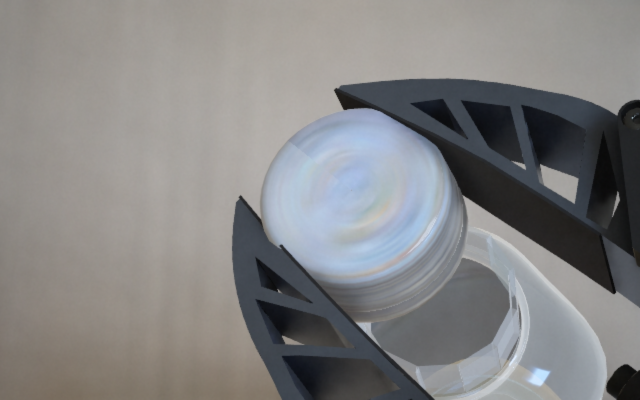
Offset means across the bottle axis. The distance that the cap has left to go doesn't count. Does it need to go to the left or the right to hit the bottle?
right
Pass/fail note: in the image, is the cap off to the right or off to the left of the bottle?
Off to the left
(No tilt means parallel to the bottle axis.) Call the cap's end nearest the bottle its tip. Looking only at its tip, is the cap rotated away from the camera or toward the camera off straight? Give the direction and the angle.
Toward the camera, 4°
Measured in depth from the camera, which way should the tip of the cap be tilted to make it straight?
Away from the camera
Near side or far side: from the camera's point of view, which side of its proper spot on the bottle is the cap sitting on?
Far side
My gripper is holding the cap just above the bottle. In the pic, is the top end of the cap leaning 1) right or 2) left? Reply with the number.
2
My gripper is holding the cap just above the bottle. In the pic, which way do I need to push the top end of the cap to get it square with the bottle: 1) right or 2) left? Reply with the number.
1
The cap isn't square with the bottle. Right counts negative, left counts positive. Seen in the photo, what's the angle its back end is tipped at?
3°
